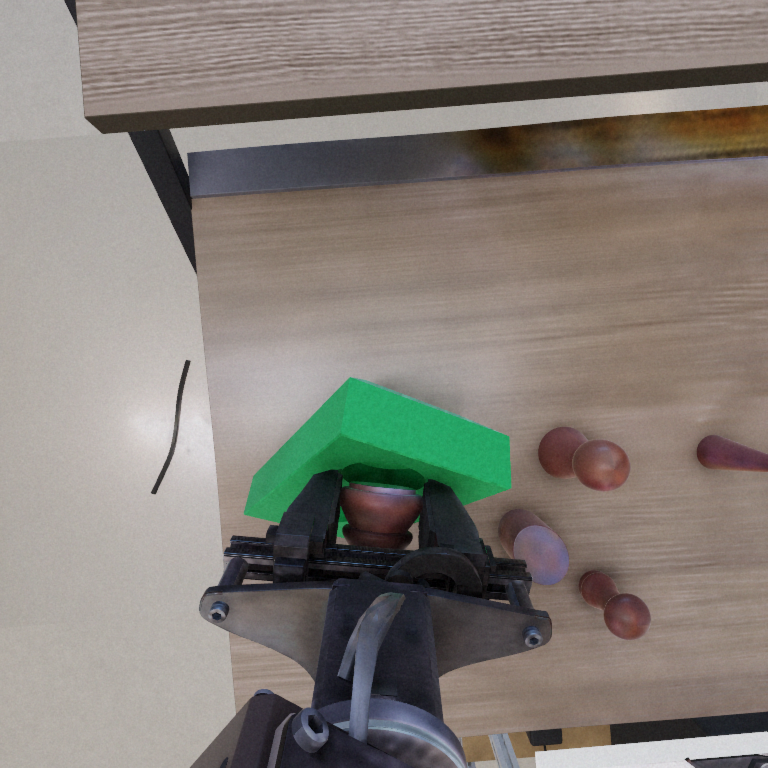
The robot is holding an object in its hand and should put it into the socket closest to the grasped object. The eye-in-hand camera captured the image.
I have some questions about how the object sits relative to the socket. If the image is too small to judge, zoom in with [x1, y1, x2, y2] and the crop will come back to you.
[300, 410, 470, 580]
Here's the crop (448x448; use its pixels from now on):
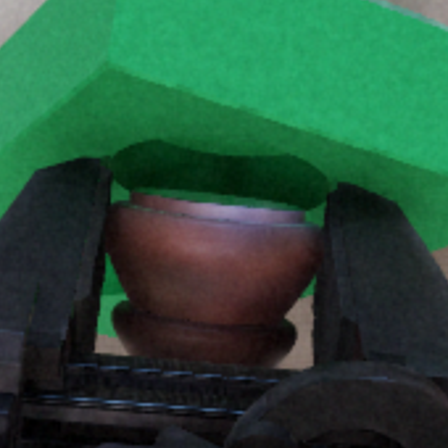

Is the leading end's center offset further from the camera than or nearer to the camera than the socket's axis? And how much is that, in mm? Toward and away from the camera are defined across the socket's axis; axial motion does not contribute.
Nearer, 8.3 mm

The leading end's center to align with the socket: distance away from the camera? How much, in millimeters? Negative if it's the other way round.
8.3

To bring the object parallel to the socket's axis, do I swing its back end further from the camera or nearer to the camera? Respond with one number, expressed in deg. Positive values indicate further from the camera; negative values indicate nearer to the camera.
-23
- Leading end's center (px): (218, 198)
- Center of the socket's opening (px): (219, 180)
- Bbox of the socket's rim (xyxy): [108, 136, 330, 218]
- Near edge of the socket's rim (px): (224, 138)
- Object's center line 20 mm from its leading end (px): (203, 331)
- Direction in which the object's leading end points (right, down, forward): [0.11, -0.98, 0.16]
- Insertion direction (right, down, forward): [0.10, -0.85, 0.52]
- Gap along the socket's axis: 5.9 mm
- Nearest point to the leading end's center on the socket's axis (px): (215, 215)
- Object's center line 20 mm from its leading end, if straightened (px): (203, 329)
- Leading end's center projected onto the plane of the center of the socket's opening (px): (222, 162)
